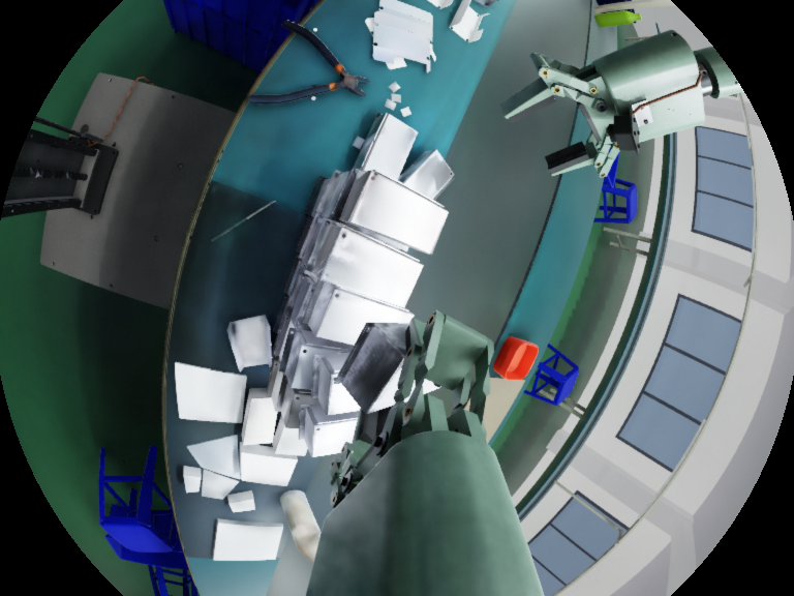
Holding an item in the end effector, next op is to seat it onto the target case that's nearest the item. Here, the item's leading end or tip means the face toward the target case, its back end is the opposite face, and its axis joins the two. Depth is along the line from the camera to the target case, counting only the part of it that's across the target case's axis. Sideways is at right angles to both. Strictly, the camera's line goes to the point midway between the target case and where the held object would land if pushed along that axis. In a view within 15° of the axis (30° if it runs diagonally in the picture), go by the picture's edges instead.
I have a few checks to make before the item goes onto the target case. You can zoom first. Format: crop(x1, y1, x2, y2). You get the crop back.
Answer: crop(250, 210, 530, 490)
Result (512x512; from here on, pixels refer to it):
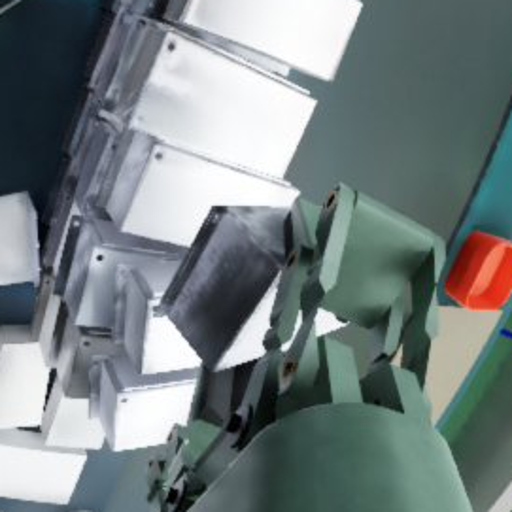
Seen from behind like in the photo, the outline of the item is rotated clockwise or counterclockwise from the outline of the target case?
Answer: counterclockwise
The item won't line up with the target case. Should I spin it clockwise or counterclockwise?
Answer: Spin it 4° clockwise.
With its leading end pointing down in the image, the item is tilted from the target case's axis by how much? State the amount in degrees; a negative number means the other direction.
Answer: -2
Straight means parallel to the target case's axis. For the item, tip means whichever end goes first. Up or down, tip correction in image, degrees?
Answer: Down 2°
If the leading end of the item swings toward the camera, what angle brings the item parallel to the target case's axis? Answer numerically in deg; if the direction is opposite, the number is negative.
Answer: -22
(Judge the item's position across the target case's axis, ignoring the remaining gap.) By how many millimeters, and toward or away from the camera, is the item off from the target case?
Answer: 9.9 mm toward the camera.
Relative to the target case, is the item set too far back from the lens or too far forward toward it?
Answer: Too far forward toward the lens, 9.9 mm.
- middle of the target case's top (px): [216, 211]
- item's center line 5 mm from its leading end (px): [280, 263]
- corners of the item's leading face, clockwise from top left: [212, 204], [362, 207], [309, 286], [151, 317]
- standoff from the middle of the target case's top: 68.4 mm
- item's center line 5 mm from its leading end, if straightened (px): [278, 261]
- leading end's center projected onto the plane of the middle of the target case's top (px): [208, 197]
